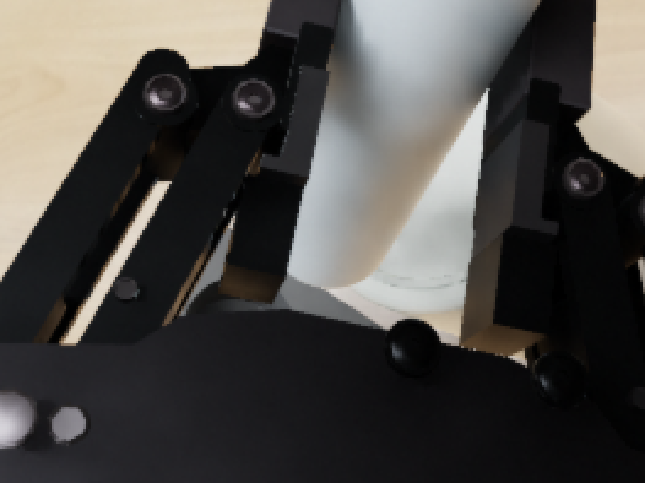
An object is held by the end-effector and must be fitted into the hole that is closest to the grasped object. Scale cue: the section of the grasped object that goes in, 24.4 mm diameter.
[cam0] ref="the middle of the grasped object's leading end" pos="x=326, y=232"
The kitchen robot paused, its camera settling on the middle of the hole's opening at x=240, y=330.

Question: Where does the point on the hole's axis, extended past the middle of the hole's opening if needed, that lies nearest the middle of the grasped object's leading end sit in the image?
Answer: x=285, y=199
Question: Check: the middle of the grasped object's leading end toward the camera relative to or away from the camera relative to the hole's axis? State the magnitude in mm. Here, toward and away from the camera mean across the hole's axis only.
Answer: 3.4 mm toward
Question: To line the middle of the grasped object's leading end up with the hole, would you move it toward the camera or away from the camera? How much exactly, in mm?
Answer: 3.4 mm away
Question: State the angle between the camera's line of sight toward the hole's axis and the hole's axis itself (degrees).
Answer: 19
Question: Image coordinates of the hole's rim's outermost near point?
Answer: x=219, y=382
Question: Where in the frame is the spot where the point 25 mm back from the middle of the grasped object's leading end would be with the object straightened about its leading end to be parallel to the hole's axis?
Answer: x=352, y=175
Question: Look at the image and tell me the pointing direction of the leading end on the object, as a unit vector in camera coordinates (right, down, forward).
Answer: [-0.20, 0.45, 0.87]
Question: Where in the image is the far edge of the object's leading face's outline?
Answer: x=346, y=181
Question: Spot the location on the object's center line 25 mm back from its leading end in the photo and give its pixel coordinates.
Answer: x=352, y=175
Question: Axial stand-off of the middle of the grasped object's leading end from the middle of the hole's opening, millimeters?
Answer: 82.5 mm
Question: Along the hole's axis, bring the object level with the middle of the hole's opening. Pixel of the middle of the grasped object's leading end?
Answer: x=270, y=355
